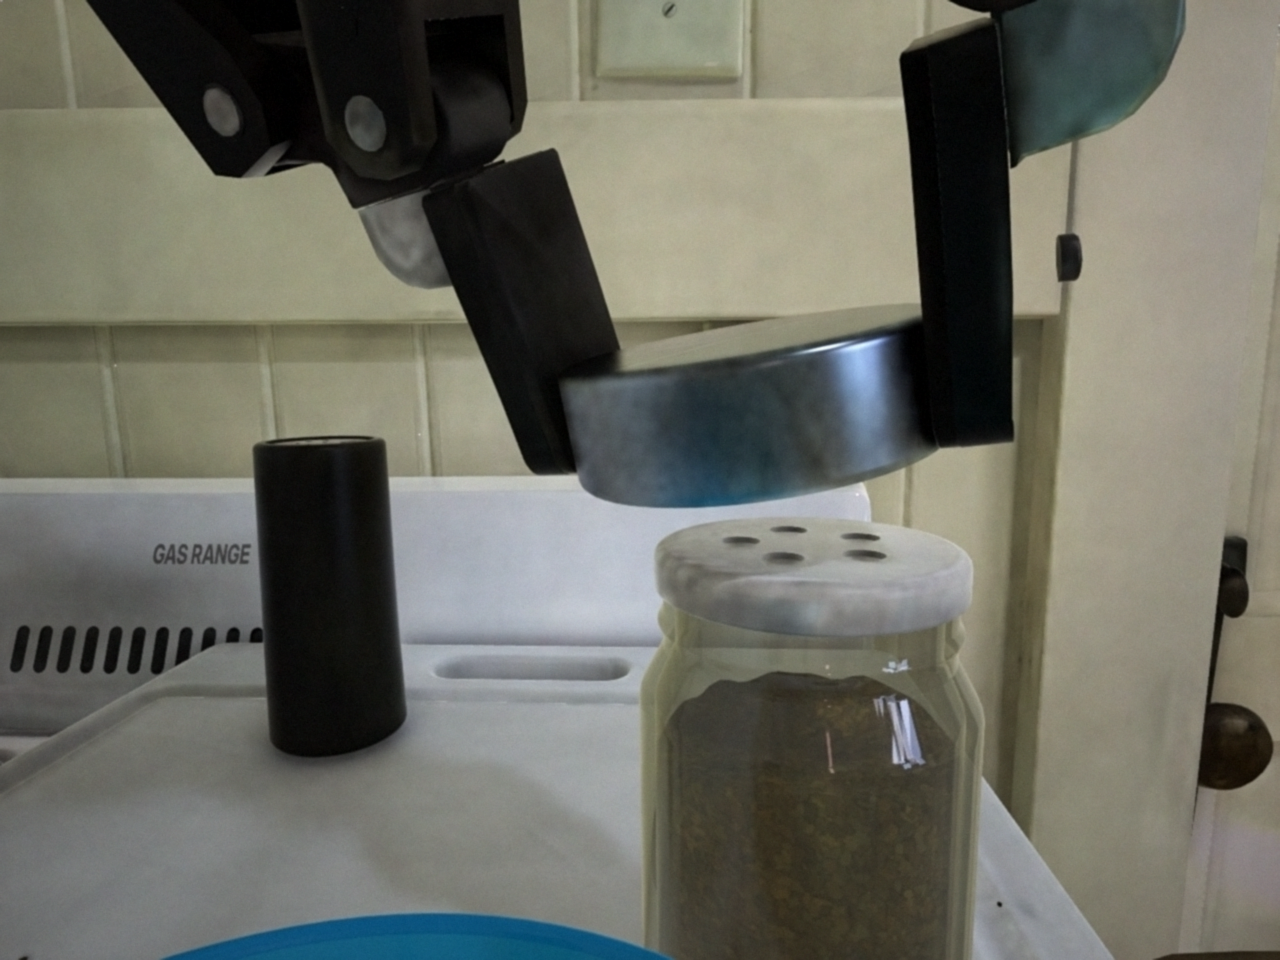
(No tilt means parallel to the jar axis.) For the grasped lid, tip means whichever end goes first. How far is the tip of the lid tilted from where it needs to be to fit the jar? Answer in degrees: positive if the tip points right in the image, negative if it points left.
+8°
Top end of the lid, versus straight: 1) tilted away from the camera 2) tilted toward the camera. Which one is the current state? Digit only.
2
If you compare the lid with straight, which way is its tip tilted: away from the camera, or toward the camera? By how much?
Away from the camera, 8 degrees
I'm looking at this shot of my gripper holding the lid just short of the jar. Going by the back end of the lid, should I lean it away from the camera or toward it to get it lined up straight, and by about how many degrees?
Away from the camera, 8°
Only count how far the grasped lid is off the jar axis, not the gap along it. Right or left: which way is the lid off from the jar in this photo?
It's off to the left.
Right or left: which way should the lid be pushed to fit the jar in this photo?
It should be pushed to the right.
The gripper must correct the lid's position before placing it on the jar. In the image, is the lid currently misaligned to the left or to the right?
To the left
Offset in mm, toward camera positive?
1.9 mm
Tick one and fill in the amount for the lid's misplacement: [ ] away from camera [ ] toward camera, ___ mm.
Toward camera, 1.9 mm
